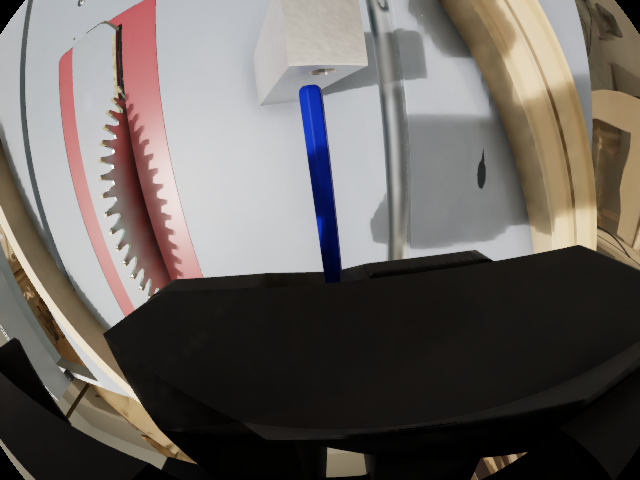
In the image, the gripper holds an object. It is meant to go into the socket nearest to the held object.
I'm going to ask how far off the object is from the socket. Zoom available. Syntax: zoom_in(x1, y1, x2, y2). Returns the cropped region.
zoom_in(240, 30, 380, 170)
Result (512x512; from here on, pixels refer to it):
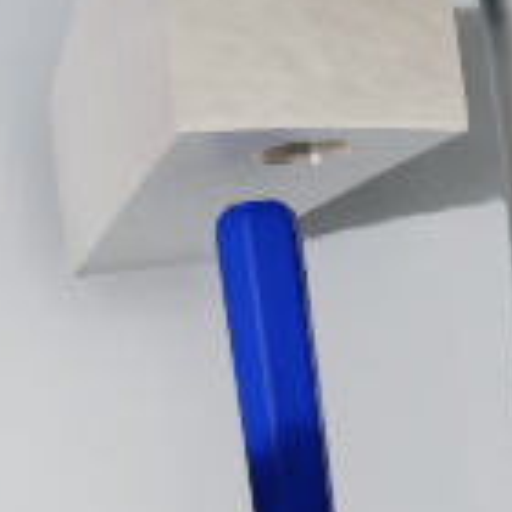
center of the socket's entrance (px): (305, 153)
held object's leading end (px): (253, 202)
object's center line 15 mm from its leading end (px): (279, 392)
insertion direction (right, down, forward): [-0.11, -0.91, -0.40]
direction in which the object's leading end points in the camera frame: [-0.12, -0.87, -0.48]
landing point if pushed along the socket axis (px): (248, 158)

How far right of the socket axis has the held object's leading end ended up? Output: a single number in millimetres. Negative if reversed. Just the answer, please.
-4.2

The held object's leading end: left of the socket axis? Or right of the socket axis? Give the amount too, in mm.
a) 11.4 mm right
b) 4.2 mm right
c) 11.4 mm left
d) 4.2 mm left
d

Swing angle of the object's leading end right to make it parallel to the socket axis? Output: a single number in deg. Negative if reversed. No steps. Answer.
1

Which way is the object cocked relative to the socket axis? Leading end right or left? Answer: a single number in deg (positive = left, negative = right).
1

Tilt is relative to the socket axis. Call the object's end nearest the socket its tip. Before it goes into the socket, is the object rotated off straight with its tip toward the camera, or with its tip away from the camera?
It's rotated with its tip toward the camera.

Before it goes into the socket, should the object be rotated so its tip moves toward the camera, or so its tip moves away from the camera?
It should be rotated so its tip moves away from the camera.
